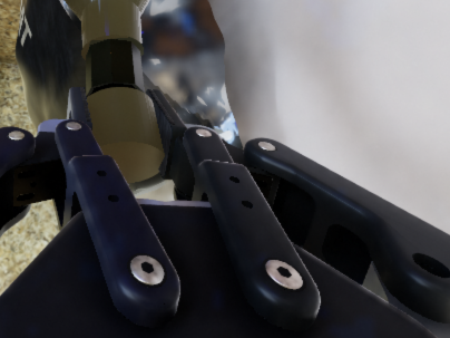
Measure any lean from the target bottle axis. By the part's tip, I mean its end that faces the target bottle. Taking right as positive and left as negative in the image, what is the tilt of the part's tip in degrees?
-3°

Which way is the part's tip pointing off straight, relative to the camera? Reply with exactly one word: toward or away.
away

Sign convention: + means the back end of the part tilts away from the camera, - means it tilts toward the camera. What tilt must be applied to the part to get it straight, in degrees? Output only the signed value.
+13

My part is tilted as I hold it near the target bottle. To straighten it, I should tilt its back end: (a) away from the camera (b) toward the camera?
a

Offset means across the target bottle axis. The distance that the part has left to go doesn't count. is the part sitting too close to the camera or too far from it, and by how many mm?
too close to the camera, 4.0 mm

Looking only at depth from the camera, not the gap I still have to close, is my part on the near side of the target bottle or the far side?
It's on the near side.
